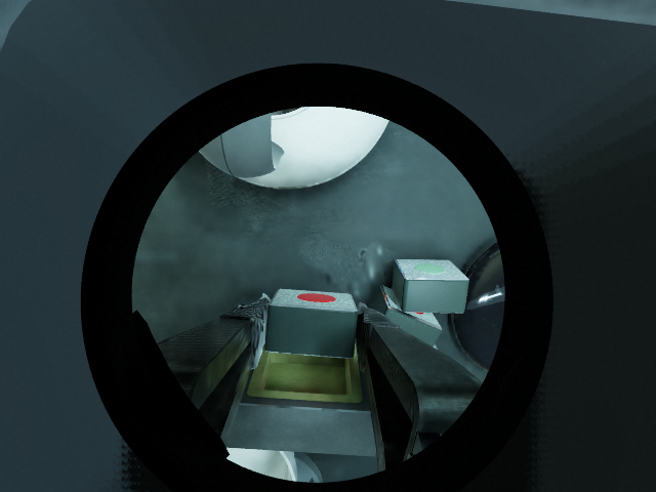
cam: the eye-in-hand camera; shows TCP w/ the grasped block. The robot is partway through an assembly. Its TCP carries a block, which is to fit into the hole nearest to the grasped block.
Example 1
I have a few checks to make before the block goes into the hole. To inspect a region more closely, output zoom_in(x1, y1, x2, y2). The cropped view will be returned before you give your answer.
zoom_in(230, 260, 420, 450)
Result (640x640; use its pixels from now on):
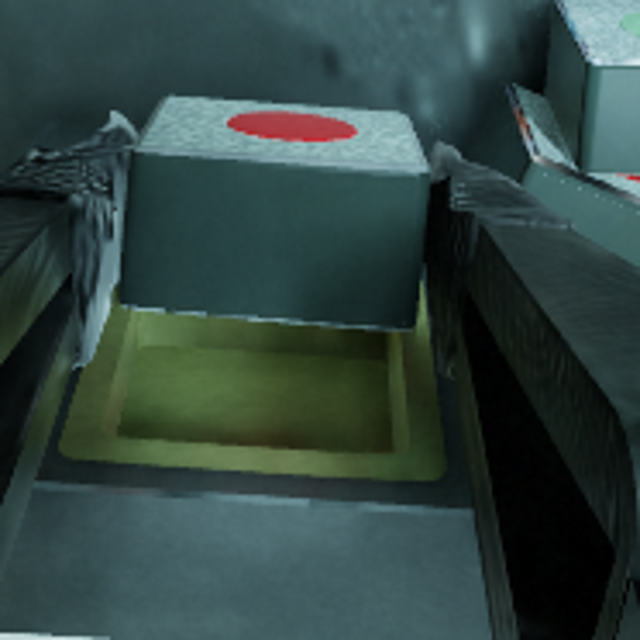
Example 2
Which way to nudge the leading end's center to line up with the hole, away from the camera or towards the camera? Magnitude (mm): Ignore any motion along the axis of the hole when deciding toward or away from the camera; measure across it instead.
away, 1.7 mm
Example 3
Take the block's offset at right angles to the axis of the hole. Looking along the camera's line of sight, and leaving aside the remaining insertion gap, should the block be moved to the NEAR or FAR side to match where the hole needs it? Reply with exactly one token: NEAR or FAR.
FAR
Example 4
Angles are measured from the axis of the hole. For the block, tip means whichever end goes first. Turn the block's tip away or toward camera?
away
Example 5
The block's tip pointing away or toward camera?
toward
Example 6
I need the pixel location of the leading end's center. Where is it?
x=271, y=281
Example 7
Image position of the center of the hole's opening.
x=264, y=353
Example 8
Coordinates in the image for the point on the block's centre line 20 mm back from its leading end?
x=284, y=138
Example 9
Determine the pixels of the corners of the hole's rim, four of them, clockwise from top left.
x=142, y=269, x=395, y=288, x=415, y=457, x=96, y=436
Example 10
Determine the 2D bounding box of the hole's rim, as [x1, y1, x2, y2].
[96, 269, 415, 457]
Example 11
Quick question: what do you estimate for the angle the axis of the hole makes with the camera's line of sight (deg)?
55°
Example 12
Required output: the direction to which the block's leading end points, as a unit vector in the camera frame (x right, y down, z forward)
[-0.09, 1.00, 0.01]
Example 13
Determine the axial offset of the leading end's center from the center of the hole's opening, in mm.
12.7 mm
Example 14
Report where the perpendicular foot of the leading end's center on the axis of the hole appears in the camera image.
x=270, y=275
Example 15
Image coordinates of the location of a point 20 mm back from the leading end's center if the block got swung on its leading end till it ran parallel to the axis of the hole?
x=282, y=149
